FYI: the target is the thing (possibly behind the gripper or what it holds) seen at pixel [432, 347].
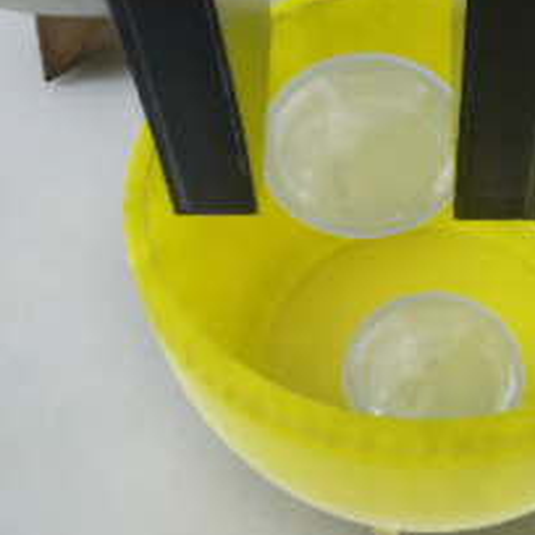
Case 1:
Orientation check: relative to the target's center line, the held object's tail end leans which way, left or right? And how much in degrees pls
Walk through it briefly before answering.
Lower end at [366, 162]
10 mm back along its center line: [362, 80]
If it were straight, that would be at [362, 85]
The difference has a component of 0.1 px left
At about 11.95 px/mm, that's 0.1 / 11.95 = 0.0 mm
Its tail end leans asin(0.0 / 10) = 0° that way
=> 0°
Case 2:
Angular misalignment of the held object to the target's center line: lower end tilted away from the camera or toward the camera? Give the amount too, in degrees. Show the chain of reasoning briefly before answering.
Lower end at [366, 162]
10 mm back along its center line: [362, 80]
If it were straight, that would be at [362, 85]
The difference has a component of 4.9 px away from the camera
At about 8.74 px/mm, that's 4.9 / 8.74 = 0.6 mm
Its tail end leans asin(0.6 / 10) = 3° that way, so its lower end points toward the camera
=> toward, 3°
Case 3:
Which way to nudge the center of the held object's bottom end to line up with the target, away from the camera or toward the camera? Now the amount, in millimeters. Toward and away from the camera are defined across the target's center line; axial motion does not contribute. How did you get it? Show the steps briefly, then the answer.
Lower end at [366, 162], target at [432, 347]
Gap along the axis ≈ 33.8 mm
Pushed straight on, it lands at [378, 364]
Its miss has a component of 15.4 px toward the camera
Scale that way ≈ 8.07 px/mm
Offset = 15.4 / 8.07 = 1.9 mm
=> away, 1.9 mm
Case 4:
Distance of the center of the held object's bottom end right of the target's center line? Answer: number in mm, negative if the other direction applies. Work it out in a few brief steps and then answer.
Lower end at [366, 162], target at [432, 347]
Gap along the axis ≈ 33.8 mm
Pushed straight on, it lands at [378, 364]
Its miss has a component of 55.1 px left
Scale that way ≈ 9.33 px/mm
Offset = 55.1 / 9.33 = 5.9 mm
=> -5.9
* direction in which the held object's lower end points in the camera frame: [0.05, 0.72, 0.70]
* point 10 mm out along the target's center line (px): [432, 295]
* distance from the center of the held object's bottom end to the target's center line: 6.2 mm
